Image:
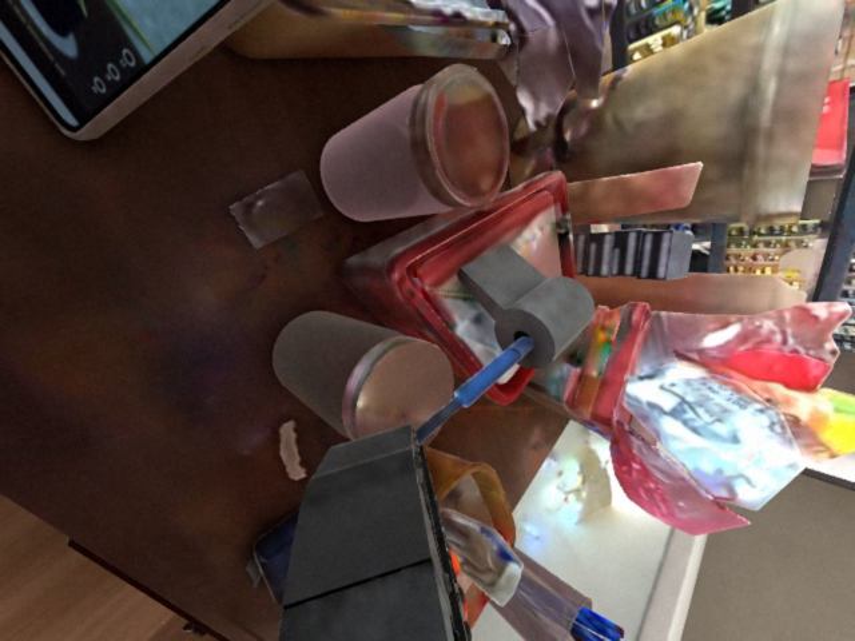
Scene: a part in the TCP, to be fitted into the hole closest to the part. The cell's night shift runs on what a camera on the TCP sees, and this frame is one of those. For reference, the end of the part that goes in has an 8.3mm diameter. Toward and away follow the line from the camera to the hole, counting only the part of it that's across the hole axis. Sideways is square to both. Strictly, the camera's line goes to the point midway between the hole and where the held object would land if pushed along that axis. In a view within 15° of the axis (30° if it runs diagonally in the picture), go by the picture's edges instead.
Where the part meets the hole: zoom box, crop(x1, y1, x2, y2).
crop(450, 270, 590, 410)
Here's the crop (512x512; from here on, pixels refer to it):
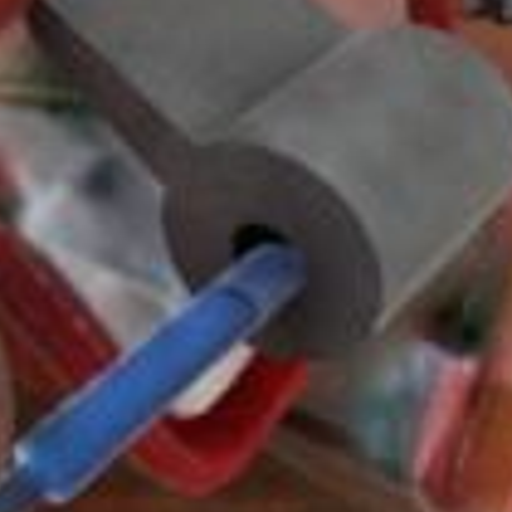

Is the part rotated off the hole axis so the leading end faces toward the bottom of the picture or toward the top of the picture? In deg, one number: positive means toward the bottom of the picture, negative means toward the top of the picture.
1

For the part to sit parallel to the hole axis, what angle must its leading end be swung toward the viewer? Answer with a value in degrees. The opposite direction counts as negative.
-1

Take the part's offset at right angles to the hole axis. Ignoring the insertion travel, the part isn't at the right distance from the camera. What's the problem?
It's too close to the camera.

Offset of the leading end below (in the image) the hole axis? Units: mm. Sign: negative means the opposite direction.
2.6

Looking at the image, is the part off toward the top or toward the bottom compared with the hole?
It's off toward the bottom of the image.

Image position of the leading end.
[287, 260]

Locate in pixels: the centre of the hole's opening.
[264, 255]

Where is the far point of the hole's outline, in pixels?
[244, 273]

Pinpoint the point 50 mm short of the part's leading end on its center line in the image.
[59, 456]

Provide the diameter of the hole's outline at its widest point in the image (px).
78 px

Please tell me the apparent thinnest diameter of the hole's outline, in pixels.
53 px

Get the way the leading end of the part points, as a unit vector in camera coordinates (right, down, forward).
[0.72, -0.44, 0.54]

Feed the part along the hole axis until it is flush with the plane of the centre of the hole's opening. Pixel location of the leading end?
[288, 258]

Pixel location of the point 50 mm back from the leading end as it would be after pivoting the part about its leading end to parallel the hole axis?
[65, 458]
